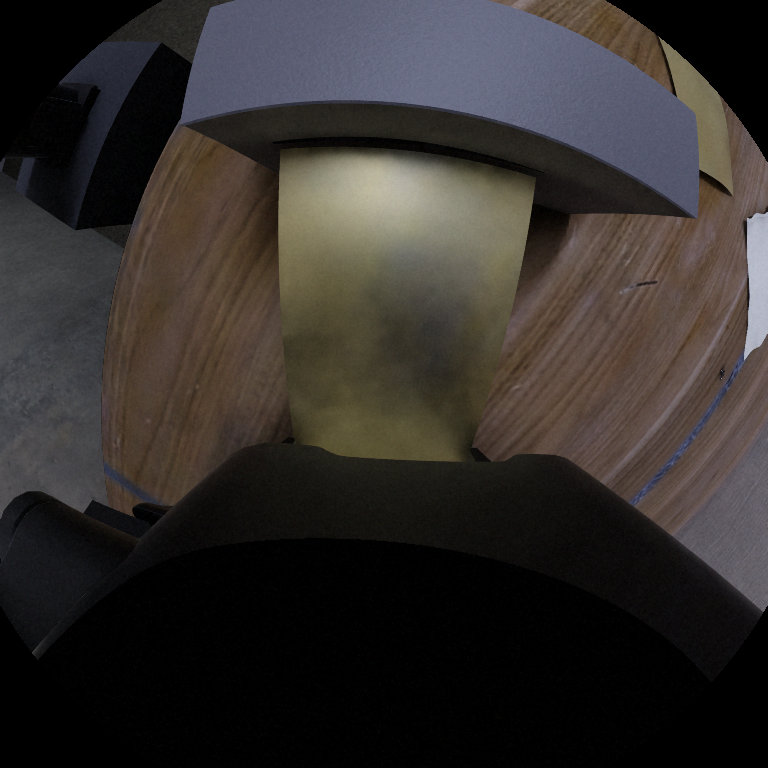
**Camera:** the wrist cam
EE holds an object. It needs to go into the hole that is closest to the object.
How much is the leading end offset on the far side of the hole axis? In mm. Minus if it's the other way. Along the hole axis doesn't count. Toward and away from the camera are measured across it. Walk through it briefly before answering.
Leading end at [413, 151], hole at [413, 142]
Gap along the axis ≈ 1.8 mm
Pushed straight in, it lands at [413, 145]
Its miss has a component of 3.1 px to the far side
Scale that way ≈ 0.98 px/mm
Offset = 3.1 / 0.98 = 3.2 mm
Answer: 3.2
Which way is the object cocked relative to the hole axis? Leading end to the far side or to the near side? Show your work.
Leading end at [413, 151]
50 mm back along its center line: [398, 302]
If it were straight, that would be at [398, 306]
The difference has a component of 3.1 px to the far side
At about 0.61 px/mm, that's 3.1 / 0.61 = 5.1 mm
Its rear end leans asin(5.1 / 50) = 6° that way, so its leading end points to the near side
Answer: near side
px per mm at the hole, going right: 3.5
